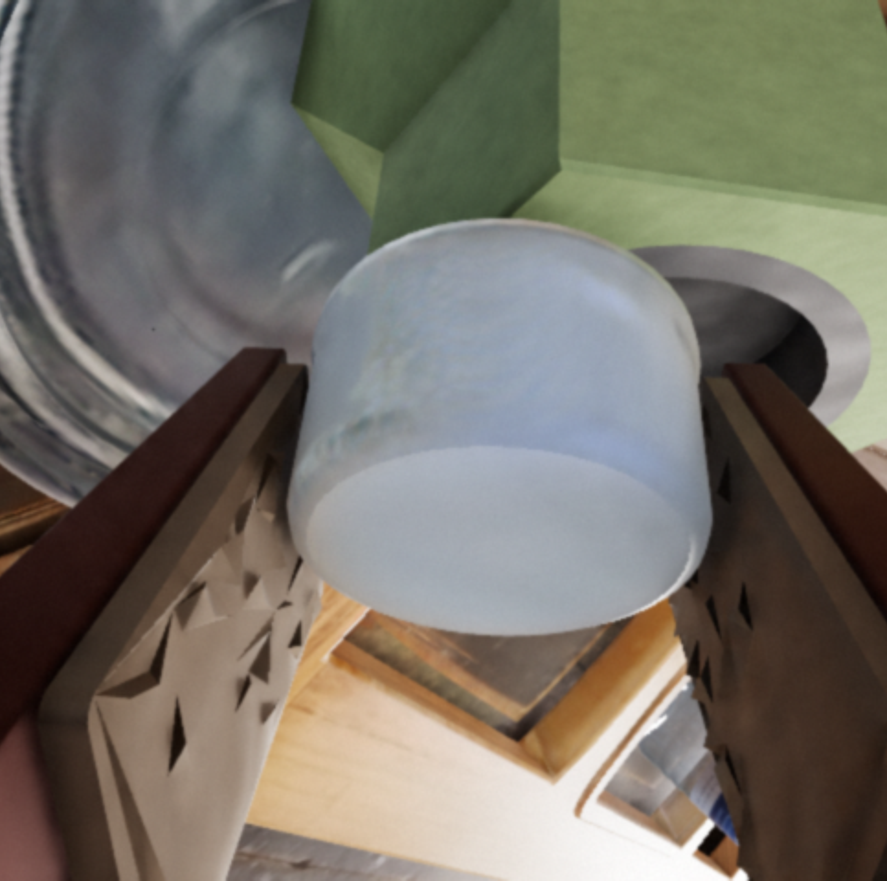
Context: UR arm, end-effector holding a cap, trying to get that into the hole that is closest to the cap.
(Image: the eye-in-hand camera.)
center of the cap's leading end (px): (505, 370)
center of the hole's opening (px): (653, 389)
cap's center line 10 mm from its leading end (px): (501, 470)
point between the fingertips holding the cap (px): (500, 488)
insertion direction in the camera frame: [0.04, -0.86, 0.51]
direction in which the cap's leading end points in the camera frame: [0.03, -0.80, 0.60]
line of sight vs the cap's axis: 48°
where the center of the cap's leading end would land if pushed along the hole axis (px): (508, 303)
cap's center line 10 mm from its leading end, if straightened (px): (500, 477)

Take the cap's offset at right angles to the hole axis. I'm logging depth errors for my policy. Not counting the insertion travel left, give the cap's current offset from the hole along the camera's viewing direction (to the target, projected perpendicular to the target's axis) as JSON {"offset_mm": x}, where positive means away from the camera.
{"offset_mm": -14}

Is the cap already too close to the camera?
Yes

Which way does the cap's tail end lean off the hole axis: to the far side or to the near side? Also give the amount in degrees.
6° to the near side
